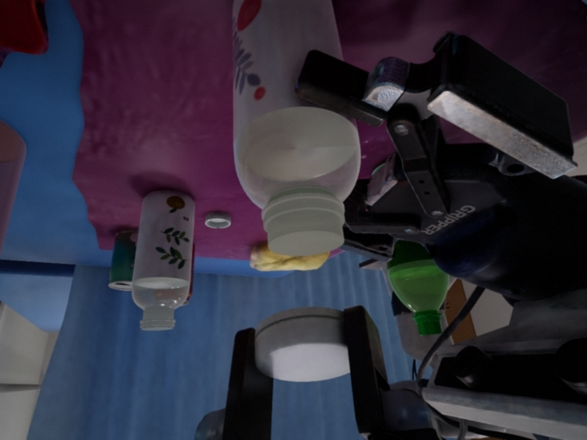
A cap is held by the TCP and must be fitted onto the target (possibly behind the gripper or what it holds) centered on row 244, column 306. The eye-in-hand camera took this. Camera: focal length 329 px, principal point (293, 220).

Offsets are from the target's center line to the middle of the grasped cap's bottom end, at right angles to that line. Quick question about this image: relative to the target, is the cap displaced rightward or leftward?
It's displaced leftward.
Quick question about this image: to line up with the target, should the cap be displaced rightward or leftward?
It should be displaced rightward.
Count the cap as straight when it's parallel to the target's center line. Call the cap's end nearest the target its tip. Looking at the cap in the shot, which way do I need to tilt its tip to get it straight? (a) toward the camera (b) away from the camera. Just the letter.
a
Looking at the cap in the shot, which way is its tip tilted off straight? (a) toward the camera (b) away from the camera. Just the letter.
b
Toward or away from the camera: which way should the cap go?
Away from the camera
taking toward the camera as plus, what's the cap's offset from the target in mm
+12 mm
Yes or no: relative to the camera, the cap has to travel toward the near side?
No
